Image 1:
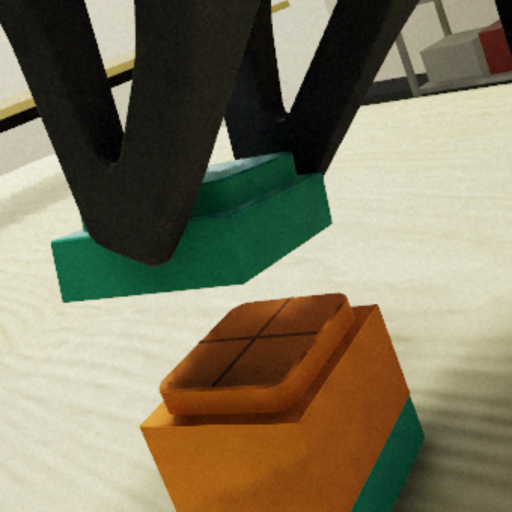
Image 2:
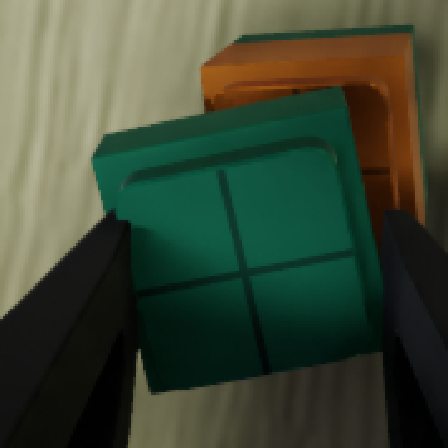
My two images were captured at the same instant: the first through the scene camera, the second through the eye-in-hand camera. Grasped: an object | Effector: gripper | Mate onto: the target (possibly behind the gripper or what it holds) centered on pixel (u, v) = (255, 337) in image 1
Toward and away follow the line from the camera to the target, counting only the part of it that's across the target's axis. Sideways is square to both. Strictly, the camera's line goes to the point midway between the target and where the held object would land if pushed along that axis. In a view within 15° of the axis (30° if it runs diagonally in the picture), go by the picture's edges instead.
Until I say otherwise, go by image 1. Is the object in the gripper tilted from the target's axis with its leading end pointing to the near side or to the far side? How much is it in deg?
near side, 7°

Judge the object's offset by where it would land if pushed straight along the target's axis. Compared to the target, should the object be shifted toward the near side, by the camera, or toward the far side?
Toward the far side, 4.1 mm.

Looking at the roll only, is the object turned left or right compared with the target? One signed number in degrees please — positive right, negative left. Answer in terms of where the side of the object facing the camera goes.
+6

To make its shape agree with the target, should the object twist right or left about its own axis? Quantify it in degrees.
left, 6°

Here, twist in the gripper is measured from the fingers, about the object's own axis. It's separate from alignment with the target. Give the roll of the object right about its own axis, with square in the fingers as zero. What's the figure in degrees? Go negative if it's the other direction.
+12

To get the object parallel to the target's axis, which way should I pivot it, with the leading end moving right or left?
right

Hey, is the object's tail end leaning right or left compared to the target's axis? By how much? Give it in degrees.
right, 10°
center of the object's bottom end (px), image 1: (208, 260)
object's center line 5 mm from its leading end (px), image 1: (202, 230)
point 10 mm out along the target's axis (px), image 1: (235, 286)
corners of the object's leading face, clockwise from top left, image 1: (61, 303), (182, 243), (333, 223), (244, 284)
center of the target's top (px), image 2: (303, 173)
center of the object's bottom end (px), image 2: (247, 223)
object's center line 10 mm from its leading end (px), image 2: (245, 257)
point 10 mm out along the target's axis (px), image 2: (291, 196)
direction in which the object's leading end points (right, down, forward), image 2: [0.03, -0.16, 0.99]
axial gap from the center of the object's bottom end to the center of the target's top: 17.5 mm
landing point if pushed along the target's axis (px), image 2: (273, 180)
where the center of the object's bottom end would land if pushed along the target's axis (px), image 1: (245, 353)
